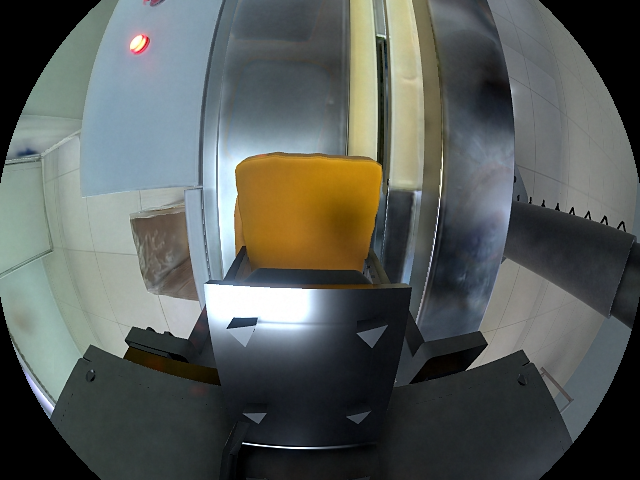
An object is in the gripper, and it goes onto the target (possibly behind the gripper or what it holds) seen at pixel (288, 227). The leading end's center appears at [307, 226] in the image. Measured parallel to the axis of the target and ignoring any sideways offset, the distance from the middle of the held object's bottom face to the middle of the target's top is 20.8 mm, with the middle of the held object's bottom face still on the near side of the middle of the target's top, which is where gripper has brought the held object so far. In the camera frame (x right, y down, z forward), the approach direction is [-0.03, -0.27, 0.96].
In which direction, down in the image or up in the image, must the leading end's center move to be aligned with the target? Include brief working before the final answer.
Leading end at [307, 226], target at [288, 227]
Gap along the axis ≈ 20.8 mm
Pushed straight on, it lands at [307, 219]
Its miss has a component of 7.6 px up in the image
Scale that way ≈ 1.51 px/mm
Offset = 7.6 / 1.51 = 5.0 mm
Final answer: Down
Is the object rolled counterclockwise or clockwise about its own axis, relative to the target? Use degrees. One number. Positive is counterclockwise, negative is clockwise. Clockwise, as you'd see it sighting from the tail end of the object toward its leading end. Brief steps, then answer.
Across its leading end, its midline runs from [247, 224] to [366, 228]
Matched to the target, that would run from [247, 223] to [366, 229]
So it's rolled about 1° counterclockwise
Final answer: 1
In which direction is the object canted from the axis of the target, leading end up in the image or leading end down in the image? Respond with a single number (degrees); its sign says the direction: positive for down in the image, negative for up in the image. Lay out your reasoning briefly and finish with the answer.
Leading end at [307, 226]
10 mm back along its center line: [306, 235]
If it were straight, that would be at [306, 230]
The difference has a component of 4.7 px down in the image
At about 1.89 px/mm, that's 4.7 / 1.89 = 2.5 mm
Its tail end leans asin(2.5 / 10) = 14° that way, so its leading end points up in the image
Final answer: -14
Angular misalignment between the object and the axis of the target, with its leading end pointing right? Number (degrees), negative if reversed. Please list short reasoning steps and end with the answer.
Leading end at [307, 226]
10 mm back along its center line: [306, 235]
If it were straight, that would be at [306, 230]
The difference has a component of 0.1 px right
At about 1.94 px/mm, that's 0.1 / 1.94 = 0.1 mm
Its tail end leans asin(0.1 / 10) = 1° that way, so its leading end points left
Final answer: -1
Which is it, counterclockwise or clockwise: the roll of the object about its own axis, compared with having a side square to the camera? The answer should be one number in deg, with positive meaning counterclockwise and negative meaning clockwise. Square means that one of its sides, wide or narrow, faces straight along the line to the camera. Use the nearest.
0
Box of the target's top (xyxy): [233, 156, 350, 291]
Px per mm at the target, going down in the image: 1.5
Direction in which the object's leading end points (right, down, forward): [-0.04, -0.51, 0.86]
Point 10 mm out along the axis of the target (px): [286, 230]
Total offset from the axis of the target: 13.9 mm
